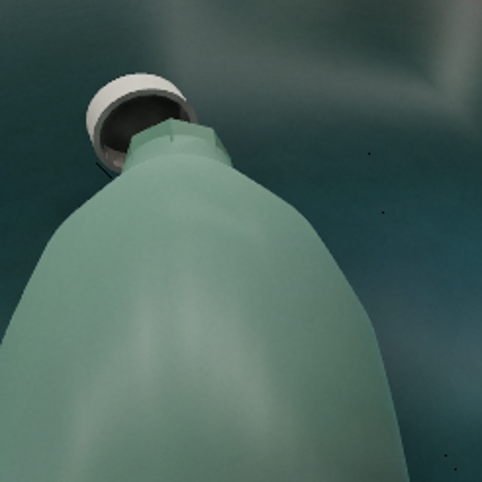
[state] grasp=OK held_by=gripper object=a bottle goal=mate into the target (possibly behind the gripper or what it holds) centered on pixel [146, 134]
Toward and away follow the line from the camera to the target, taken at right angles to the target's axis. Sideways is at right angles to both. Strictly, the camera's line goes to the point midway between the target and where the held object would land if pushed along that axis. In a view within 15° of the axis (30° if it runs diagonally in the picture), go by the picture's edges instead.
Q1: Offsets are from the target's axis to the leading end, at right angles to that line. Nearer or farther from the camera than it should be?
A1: nearer

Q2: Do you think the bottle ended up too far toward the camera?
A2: Yes

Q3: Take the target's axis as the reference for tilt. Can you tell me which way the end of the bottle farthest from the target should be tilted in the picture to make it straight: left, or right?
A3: Right

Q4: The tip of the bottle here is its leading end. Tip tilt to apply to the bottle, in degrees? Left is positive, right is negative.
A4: +13°

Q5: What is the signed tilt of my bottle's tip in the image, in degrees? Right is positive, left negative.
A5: 13°

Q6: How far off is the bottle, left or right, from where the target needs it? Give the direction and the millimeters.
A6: 3.2 mm right

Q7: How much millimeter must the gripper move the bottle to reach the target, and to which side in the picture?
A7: 3.2 mm to the left

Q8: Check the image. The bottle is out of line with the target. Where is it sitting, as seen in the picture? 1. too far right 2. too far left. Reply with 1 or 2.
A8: 1
